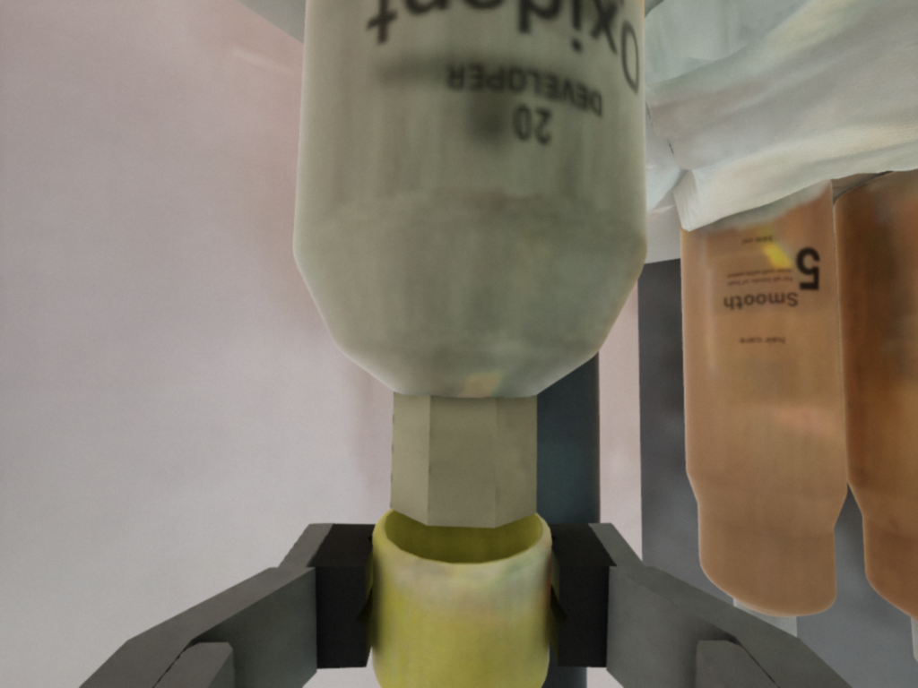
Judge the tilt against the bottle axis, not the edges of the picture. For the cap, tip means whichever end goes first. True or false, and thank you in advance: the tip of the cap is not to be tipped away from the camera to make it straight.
False
